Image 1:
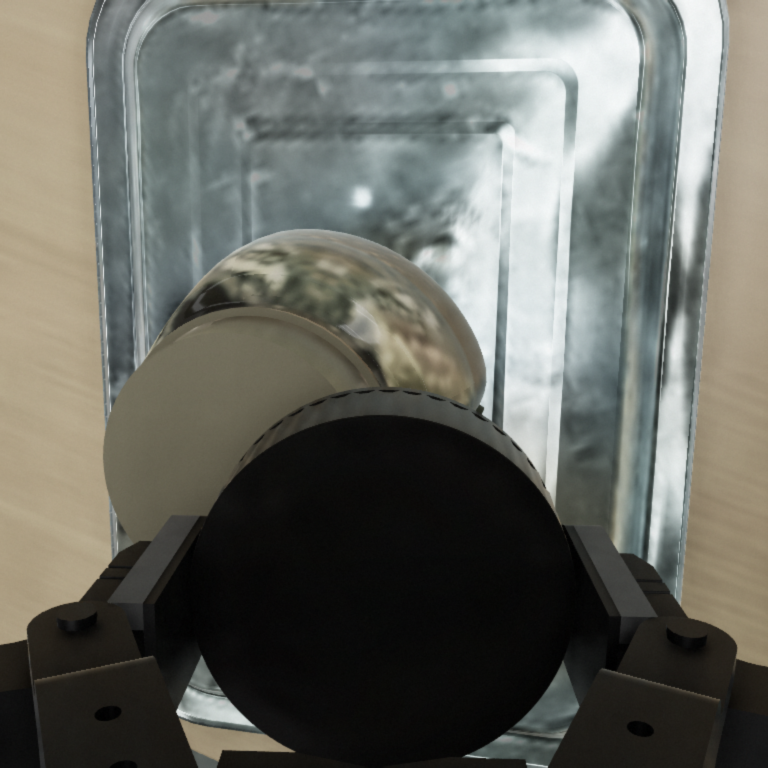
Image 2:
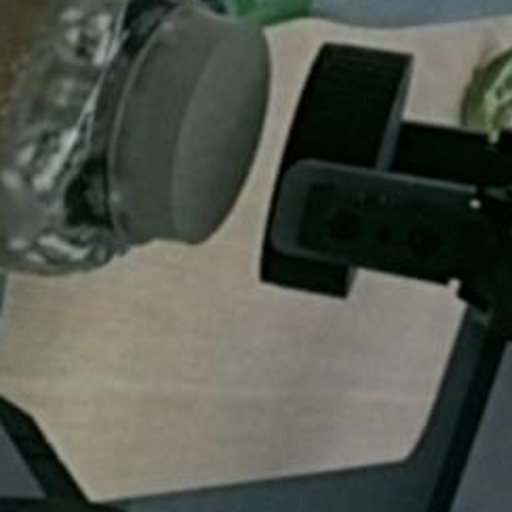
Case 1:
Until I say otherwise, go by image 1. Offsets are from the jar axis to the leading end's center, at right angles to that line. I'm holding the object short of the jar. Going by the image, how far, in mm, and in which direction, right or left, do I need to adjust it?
32.3 mm, left
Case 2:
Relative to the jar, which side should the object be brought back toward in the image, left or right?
Left
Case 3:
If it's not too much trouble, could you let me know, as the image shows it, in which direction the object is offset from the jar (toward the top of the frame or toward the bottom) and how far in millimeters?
Toward the bottom of the frame, 11.6 mm
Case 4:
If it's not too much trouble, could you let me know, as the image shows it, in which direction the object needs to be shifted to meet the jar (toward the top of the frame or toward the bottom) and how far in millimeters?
Toward the top of the frame, 11.6 mm
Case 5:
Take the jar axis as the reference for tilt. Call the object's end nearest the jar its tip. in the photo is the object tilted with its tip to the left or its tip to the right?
left
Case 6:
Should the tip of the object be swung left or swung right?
It should be swung right.
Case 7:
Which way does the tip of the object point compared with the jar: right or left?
Left
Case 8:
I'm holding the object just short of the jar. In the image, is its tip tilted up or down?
Up
